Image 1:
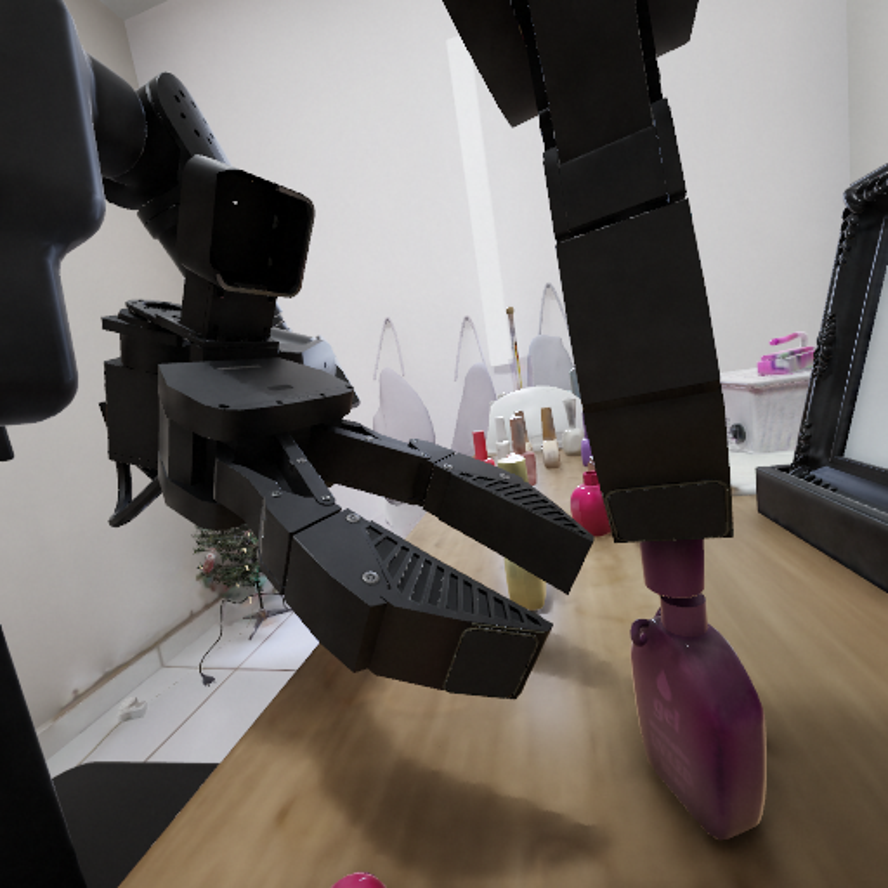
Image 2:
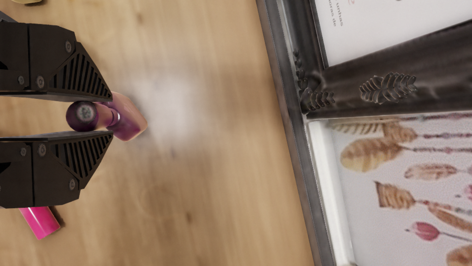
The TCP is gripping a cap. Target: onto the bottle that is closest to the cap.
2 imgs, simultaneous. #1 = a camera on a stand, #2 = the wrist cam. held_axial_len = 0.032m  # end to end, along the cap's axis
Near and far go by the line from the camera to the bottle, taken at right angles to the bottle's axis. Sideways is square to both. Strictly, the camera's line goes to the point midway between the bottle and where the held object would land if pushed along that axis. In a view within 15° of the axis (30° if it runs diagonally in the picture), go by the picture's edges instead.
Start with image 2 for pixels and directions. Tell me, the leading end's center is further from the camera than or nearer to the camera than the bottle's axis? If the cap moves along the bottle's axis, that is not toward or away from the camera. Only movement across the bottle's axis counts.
further

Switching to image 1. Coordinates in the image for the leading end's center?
(673, 585)

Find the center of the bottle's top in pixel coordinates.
(682, 596)

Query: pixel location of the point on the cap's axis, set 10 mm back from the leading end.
(671, 552)

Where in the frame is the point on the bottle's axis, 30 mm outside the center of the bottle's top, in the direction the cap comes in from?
(673, 495)

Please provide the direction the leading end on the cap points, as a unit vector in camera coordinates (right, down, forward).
[0.14, 0.98, 0.13]

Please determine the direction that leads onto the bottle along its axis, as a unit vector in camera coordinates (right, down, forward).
[0.15, 0.98, 0.14]

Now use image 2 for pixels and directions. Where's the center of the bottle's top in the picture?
(105, 117)

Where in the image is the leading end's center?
(100, 116)

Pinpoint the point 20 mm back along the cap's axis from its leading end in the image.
(88, 116)

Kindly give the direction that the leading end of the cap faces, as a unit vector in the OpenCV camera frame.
[-0.05, -0.04, 1.00]

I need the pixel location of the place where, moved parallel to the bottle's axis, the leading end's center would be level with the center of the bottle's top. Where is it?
(102, 116)

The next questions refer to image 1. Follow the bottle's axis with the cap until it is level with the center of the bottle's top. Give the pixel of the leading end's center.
(674, 595)
